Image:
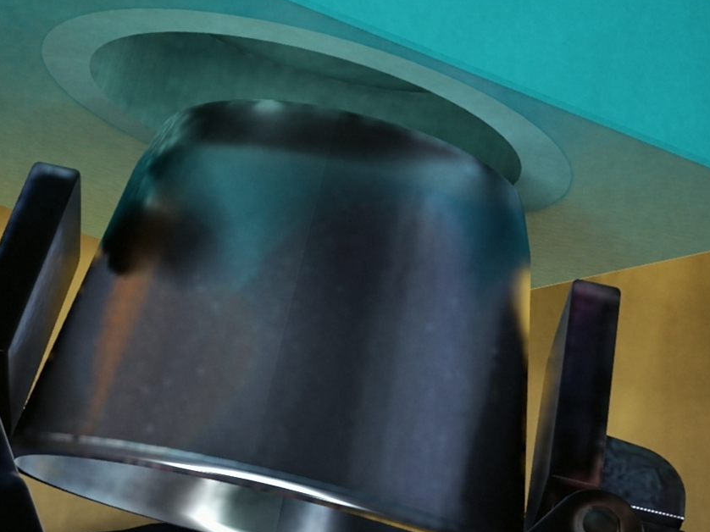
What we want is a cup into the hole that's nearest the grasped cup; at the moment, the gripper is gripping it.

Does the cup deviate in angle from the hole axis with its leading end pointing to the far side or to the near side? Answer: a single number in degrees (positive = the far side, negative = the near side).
1

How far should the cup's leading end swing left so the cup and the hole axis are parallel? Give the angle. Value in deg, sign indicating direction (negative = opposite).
-1

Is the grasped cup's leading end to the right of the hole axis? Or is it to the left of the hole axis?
right

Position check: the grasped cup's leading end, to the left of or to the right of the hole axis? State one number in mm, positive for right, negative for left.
7.4

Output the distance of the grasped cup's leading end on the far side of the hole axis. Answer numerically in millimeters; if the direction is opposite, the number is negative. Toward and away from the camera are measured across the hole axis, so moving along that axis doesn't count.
6.4

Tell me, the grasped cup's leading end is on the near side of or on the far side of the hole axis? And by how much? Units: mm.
far side, 6.4 mm
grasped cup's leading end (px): [342, 165]
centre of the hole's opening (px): [303, 124]
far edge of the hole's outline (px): [291, 181]
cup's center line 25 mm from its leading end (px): [307, 320]
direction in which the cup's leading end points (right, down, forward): [0.22, -0.94, 0.26]
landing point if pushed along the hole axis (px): [347, 148]
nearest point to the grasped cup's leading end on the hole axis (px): [299, 142]
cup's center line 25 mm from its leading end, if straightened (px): [303, 319]
